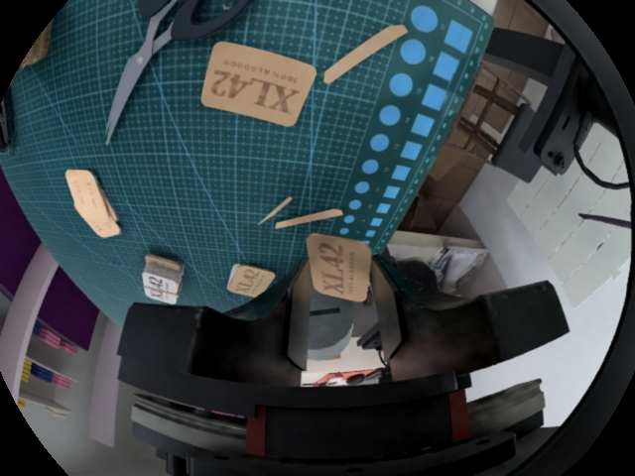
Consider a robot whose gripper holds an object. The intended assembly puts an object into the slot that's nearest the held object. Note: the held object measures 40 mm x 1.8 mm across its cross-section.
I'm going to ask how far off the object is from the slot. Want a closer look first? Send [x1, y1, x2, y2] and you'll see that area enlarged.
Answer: [250, 230, 410, 390]
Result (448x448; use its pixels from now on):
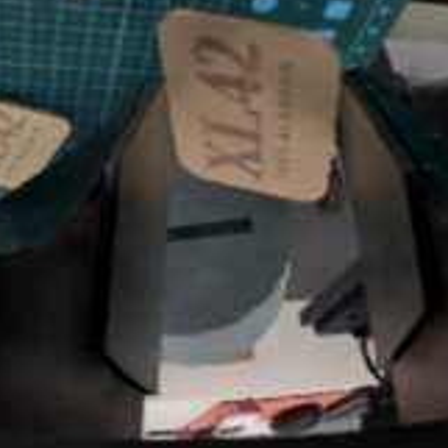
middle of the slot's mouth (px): (184, 232)
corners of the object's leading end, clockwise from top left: (193, 170), (314, 198), (312, 203), (191, 175)
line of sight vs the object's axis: 34°
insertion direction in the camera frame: [0.08, 0.66, 0.75]
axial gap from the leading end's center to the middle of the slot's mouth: 34.8 mm
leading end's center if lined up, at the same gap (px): (173, 181)
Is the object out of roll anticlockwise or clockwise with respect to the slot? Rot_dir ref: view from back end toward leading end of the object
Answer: clockwise
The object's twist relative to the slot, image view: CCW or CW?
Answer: CW
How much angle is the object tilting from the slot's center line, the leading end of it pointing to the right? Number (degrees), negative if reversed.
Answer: 0
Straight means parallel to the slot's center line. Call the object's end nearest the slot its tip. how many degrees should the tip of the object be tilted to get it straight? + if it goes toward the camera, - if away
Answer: -7°
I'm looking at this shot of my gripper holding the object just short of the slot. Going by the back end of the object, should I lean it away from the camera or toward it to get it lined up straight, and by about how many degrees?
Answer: Toward the camera, 7°
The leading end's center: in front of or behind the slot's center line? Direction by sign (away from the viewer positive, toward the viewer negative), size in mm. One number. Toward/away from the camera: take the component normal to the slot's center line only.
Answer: -4.1
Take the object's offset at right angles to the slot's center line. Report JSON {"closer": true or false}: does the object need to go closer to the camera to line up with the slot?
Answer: {"closer": false}
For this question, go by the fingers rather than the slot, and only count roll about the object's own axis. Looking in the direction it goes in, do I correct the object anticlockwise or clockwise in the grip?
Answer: anticlockwise
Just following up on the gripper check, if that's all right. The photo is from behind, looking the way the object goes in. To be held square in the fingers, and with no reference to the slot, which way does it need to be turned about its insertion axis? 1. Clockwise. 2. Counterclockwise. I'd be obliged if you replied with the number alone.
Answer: 2
